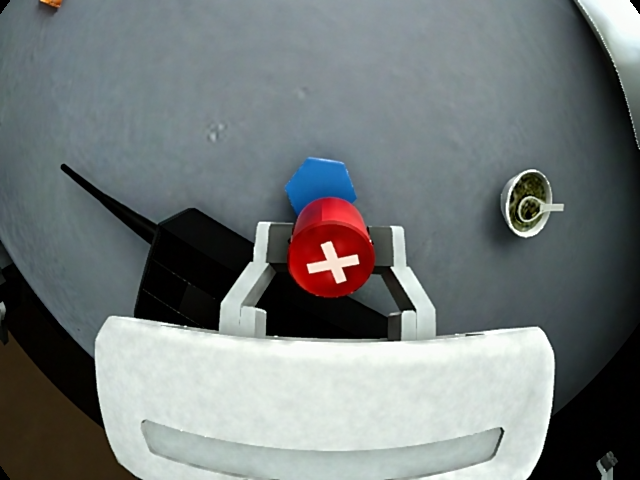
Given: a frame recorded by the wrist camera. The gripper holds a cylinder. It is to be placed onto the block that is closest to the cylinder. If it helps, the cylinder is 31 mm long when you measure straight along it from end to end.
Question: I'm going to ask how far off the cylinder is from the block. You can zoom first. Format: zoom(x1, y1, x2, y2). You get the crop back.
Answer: zoom(220, 100, 440, 320)
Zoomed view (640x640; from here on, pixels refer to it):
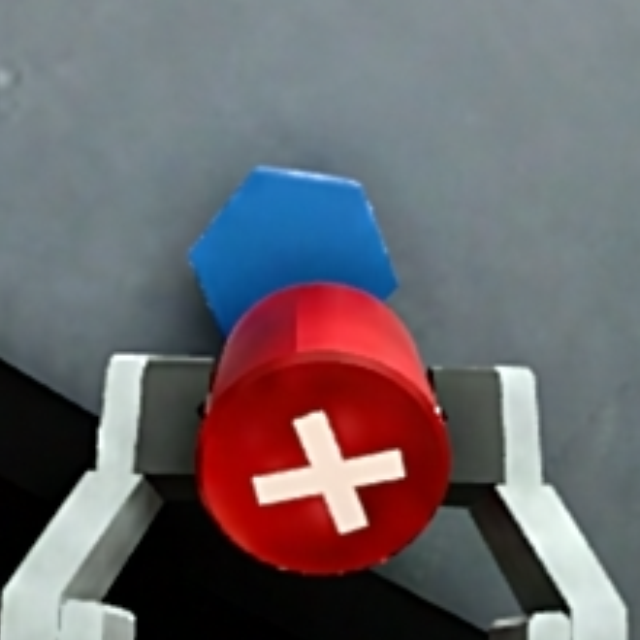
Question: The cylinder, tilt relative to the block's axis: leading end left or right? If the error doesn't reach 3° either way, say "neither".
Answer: neither
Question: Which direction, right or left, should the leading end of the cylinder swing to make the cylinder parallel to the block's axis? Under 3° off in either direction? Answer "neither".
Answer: neither
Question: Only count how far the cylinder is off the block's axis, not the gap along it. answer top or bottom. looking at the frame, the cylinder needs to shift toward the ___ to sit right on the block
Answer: top
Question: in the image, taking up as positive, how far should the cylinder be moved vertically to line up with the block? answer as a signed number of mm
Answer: +17 mm
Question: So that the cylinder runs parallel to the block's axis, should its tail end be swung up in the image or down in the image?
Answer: Up
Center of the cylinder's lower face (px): [319, 378]
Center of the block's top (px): [293, 269]
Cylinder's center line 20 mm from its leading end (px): [321, 435]
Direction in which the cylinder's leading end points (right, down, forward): [0.02, -0.40, 0.91]
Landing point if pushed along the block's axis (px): [319, 373]
